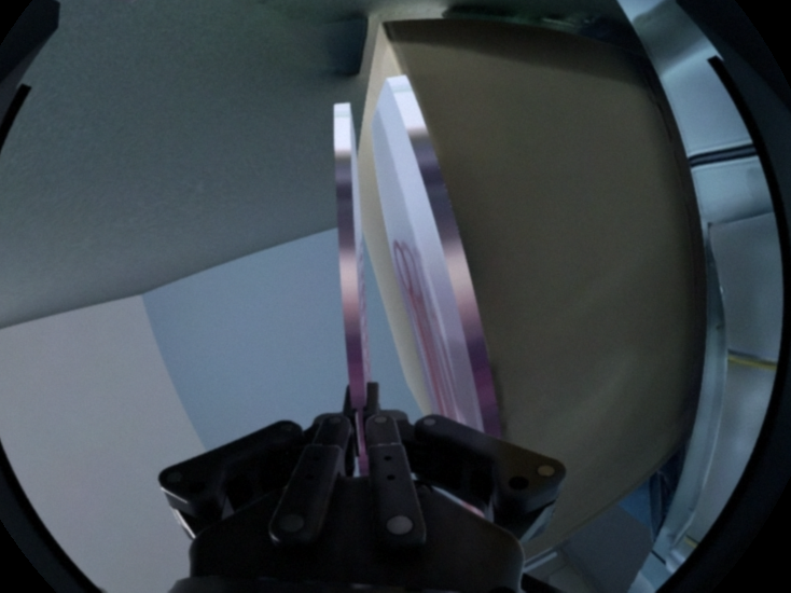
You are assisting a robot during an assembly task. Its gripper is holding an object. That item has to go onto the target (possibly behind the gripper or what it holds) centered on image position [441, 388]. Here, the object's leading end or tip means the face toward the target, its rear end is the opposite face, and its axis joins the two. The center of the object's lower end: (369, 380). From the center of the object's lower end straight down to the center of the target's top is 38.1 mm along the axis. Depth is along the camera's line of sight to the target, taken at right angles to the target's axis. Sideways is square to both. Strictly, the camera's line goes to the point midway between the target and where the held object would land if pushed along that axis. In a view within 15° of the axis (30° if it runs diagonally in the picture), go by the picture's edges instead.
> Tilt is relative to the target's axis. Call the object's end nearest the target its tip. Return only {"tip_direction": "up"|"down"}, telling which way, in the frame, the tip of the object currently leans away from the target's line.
{"tip_direction": "down"}
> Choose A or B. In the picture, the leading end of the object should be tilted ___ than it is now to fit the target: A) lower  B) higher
B
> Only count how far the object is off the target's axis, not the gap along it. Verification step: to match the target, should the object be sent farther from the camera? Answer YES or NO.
NO
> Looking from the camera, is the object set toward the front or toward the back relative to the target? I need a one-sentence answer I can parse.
It is set toward the back.
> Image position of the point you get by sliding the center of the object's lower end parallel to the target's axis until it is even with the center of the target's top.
(426, 361)
